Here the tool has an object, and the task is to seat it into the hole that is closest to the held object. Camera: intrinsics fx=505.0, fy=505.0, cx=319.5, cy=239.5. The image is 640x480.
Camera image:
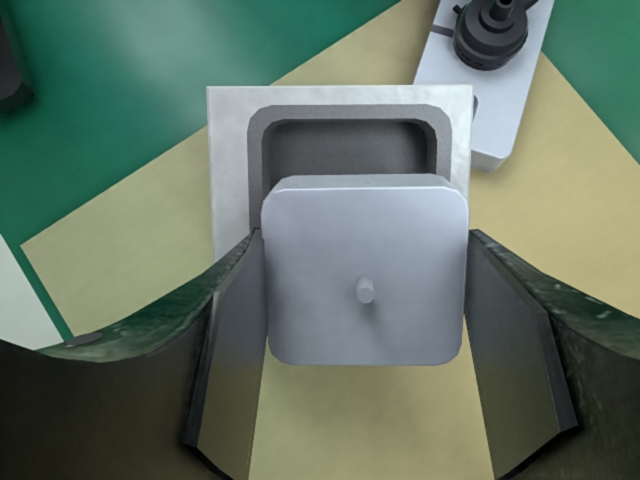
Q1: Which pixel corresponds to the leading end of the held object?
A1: (361, 257)

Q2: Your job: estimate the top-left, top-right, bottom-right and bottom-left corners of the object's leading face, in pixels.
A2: (270, 175), (454, 173), (446, 333), (277, 332)

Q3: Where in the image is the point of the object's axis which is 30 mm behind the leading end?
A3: (365, 294)

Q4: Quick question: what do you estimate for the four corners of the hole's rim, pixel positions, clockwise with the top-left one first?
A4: (260, 119), (438, 118), (432, 281), (264, 280)

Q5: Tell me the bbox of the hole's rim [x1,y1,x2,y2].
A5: [260, 118, 438, 281]

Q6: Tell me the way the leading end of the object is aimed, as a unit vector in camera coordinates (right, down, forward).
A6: [0.05, -0.28, 0.96]

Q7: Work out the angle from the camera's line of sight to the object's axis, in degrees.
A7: 18 deg

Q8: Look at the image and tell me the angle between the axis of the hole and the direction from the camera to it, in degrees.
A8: 6 deg

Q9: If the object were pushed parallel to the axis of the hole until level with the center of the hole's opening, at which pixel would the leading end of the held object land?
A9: (360, 251)

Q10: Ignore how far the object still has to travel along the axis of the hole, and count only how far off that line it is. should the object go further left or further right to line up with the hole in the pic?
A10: further left

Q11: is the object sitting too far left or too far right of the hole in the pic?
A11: too far right

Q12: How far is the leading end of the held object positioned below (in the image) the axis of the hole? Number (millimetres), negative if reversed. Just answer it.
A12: 16.3

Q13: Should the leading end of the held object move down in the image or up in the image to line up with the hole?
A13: up

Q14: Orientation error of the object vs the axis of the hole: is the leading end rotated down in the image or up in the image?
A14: up

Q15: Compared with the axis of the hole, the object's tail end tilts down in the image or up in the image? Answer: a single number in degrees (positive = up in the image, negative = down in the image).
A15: -6

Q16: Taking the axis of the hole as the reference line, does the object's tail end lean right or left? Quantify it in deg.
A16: left, 1 deg
